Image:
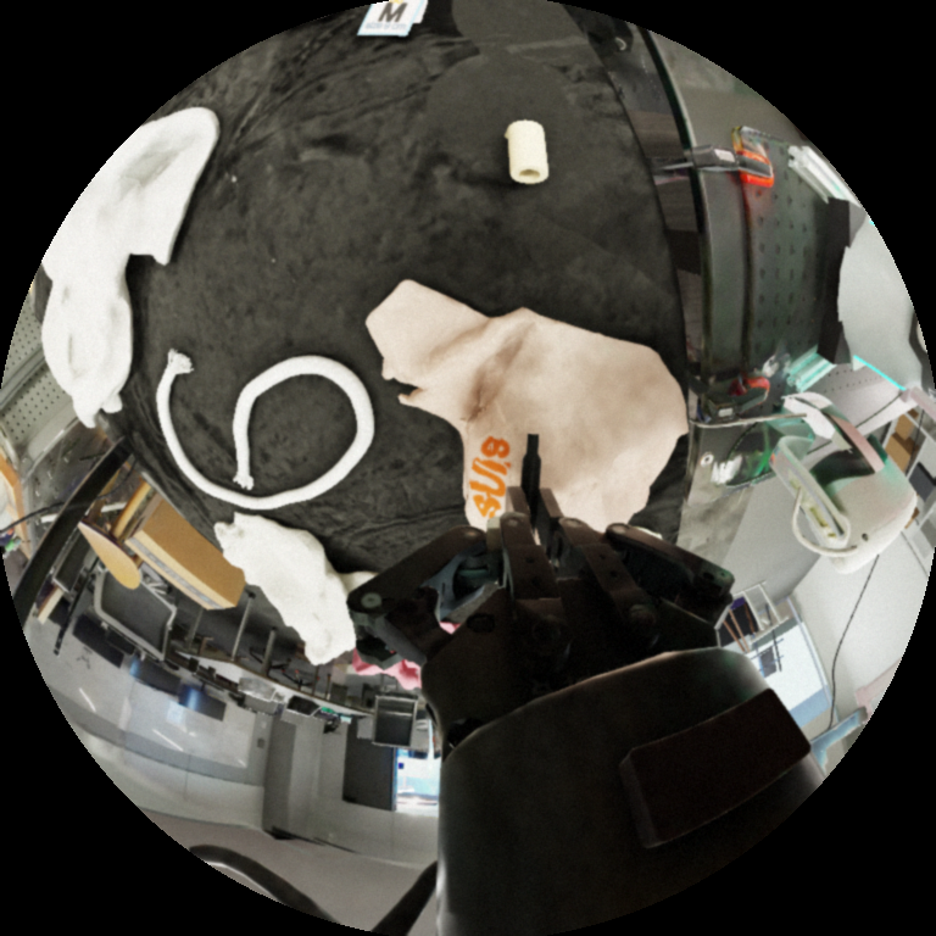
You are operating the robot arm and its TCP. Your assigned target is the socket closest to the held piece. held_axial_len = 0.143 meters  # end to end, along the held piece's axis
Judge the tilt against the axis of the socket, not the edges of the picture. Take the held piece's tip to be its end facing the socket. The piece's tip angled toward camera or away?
away
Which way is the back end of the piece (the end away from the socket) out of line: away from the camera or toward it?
Toward it
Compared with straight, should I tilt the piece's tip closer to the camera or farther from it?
Closer to the camera.
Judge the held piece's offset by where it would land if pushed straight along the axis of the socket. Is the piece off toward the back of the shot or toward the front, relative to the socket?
Toward the front
